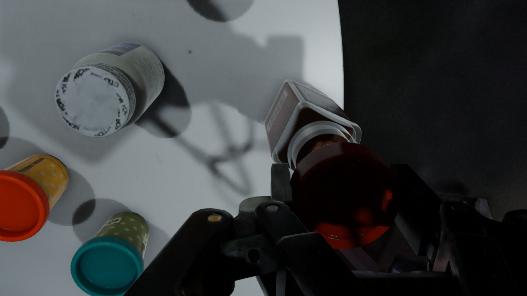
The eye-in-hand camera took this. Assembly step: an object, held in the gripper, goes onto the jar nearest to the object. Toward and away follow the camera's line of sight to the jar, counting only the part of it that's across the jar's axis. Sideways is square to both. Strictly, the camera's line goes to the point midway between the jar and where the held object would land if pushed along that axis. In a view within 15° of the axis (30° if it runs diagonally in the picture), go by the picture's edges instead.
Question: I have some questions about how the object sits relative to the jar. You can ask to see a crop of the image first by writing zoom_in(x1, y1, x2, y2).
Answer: zoom_in(220, 90, 400, 270)
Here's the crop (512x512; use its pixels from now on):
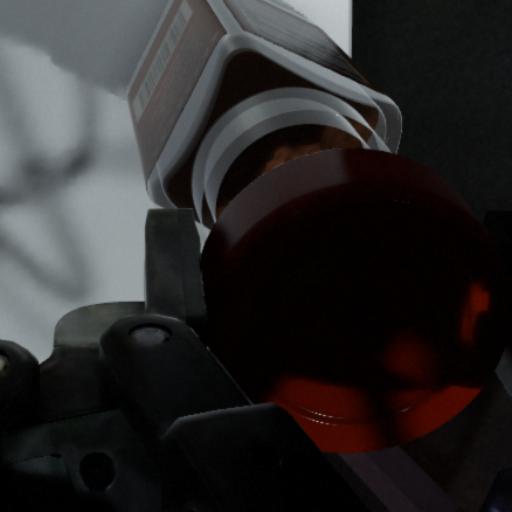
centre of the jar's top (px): (302, 208)
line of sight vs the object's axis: 30.2°
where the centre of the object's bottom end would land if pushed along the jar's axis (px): (290, 190)
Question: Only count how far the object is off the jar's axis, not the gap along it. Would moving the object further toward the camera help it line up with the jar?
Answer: No
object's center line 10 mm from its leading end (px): (353, 315)
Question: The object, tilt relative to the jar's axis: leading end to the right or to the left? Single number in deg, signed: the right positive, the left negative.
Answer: 3.2
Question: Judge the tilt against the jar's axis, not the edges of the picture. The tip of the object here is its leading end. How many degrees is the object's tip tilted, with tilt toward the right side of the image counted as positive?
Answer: 3.2°
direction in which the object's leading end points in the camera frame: [-0.01, -0.37, 0.93]
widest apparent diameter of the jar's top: 206 px
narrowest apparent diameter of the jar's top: 184 px
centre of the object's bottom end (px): (340, 282)
